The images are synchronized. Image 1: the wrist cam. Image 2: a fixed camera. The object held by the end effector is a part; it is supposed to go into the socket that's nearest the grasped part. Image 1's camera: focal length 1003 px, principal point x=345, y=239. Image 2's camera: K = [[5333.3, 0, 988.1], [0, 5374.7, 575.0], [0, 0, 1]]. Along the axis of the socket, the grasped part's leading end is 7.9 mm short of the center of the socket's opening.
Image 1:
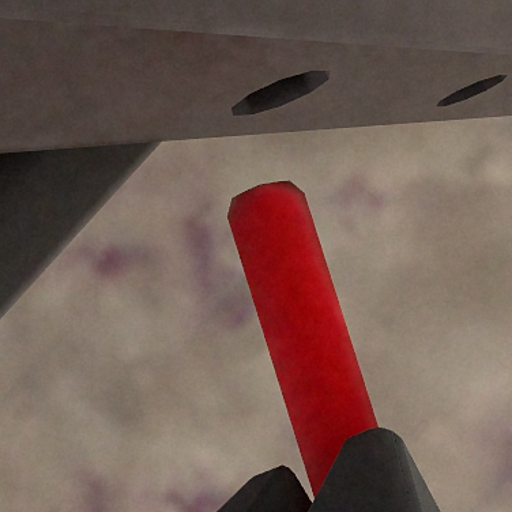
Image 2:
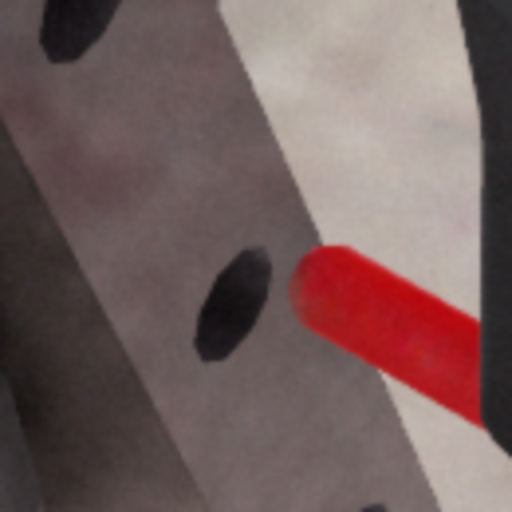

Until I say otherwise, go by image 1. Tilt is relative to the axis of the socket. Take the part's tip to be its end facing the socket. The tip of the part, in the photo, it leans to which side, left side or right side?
right

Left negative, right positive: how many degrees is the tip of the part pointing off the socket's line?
4°

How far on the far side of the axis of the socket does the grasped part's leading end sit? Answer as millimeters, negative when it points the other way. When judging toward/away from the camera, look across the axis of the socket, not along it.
-9

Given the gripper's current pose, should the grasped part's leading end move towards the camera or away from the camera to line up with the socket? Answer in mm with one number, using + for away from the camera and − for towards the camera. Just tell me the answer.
9

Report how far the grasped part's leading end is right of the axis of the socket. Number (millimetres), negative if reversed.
-4

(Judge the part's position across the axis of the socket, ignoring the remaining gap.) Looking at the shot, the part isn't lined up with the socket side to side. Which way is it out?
Left
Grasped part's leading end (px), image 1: x=259, y=184
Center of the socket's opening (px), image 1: x=281, y=93
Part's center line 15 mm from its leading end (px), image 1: x=319, y=375
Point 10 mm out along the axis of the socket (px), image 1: x=324, y=202
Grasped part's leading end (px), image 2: x=303, y=273
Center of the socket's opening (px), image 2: x=233, y=304
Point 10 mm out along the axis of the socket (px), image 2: x=348, y=364
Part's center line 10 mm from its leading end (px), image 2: x=416, y=338
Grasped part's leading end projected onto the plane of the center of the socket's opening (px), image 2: x=210, y=225
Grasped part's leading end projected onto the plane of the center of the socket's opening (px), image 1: x=221, y=87
